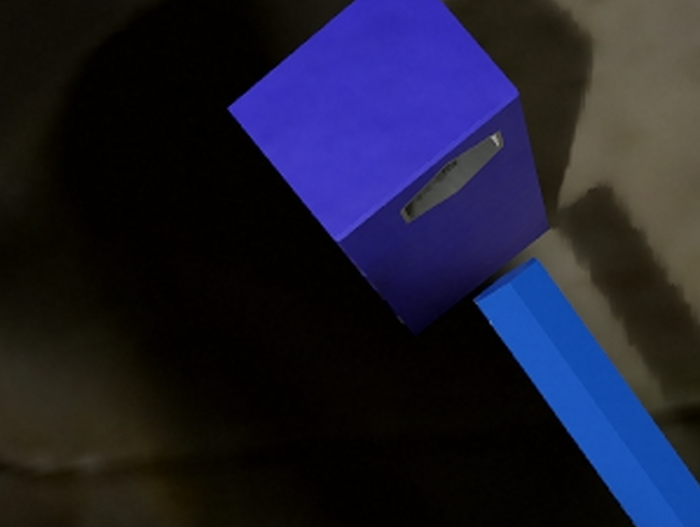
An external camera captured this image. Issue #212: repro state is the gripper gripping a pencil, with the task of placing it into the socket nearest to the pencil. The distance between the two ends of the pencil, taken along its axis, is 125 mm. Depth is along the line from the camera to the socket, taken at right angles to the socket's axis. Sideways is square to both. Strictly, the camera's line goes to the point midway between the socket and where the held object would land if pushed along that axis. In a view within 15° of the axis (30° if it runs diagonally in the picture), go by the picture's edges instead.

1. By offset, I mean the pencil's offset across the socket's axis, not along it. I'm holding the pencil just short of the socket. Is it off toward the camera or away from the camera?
It's off toward the camera.
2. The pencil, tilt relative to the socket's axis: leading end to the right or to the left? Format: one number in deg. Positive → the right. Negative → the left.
4
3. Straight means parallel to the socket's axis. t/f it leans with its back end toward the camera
false
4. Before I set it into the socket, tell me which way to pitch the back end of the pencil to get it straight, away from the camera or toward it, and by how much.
Toward the camera by 15°
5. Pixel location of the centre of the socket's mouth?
[452, 178]
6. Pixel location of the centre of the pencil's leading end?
[505, 279]
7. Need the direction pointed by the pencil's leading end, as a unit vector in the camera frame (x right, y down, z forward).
[-0.59, -0.80, -0.06]
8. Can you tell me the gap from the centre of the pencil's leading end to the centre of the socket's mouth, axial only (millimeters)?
14 mm
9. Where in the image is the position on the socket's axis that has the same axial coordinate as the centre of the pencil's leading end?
[528, 268]
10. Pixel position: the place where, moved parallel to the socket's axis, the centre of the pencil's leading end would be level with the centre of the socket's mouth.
[428, 187]
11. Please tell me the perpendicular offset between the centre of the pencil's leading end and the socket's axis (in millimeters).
5 mm
